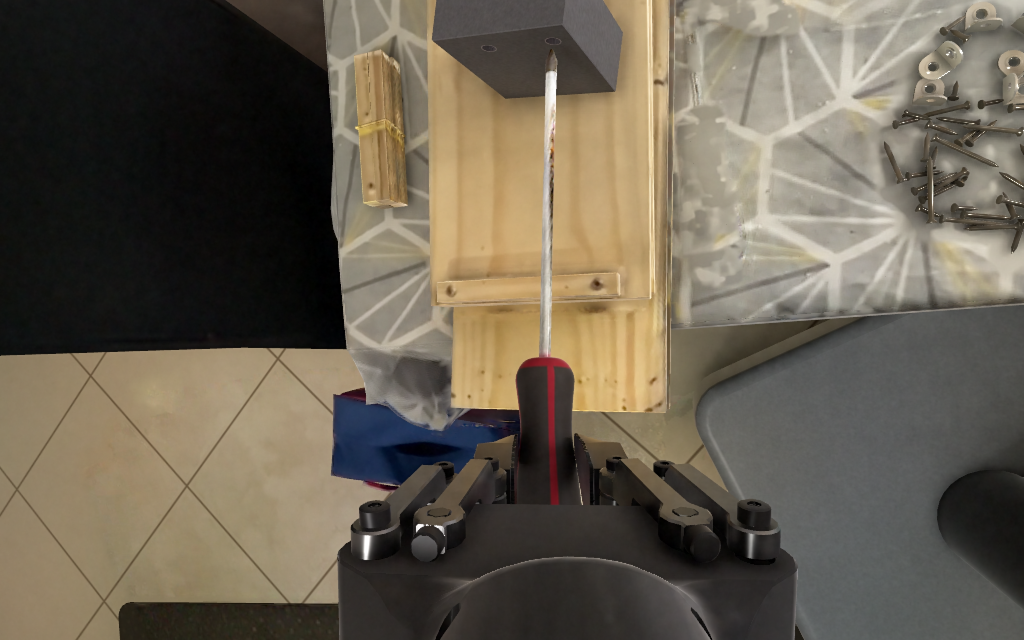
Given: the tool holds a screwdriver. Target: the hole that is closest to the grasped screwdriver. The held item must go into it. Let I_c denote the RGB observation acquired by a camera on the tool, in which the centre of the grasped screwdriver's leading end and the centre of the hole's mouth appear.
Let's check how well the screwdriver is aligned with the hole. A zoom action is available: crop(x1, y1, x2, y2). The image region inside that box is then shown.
crop(490, 20, 590, 120)
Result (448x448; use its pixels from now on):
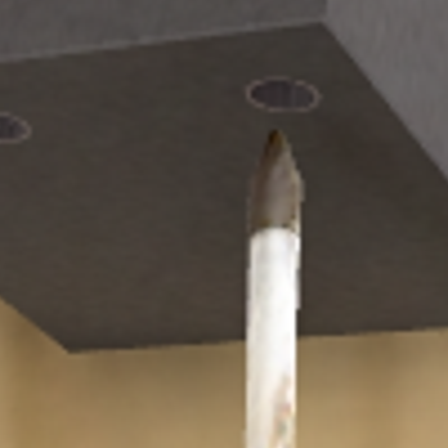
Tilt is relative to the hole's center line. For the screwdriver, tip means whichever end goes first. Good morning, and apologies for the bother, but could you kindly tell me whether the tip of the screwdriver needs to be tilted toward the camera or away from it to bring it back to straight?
Toward
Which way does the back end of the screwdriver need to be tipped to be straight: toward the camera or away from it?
The back end needs to be tipped away from the camera.
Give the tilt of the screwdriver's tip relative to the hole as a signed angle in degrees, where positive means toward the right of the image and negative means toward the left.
-6°
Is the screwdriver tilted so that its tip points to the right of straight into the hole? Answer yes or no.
no
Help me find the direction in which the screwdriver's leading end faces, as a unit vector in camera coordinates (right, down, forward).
[0.01, -0.97, 0.23]
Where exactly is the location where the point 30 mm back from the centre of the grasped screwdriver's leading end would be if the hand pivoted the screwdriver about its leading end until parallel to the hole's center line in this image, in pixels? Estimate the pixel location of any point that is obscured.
(240, 425)
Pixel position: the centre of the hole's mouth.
(282, 95)
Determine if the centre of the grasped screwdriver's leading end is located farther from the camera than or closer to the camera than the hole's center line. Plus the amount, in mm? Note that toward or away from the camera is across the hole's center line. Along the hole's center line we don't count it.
Closer, 3.6 mm
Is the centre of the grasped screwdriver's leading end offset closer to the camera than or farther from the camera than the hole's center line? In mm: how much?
Closer, 3.6 mm
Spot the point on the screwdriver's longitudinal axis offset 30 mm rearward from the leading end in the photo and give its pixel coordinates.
(277, 392)
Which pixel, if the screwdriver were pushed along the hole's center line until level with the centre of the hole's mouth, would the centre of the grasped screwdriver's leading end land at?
(282, 78)
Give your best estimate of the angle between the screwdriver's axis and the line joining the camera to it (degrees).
52 degrees
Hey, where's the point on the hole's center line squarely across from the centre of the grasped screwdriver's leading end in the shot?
(275, 150)
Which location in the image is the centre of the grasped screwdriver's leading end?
(275, 134)
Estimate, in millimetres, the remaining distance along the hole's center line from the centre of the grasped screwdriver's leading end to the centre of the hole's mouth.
5.7 mm
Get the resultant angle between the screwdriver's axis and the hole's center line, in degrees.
16 degrees
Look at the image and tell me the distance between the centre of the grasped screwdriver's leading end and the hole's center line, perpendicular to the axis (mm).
3.6 mm
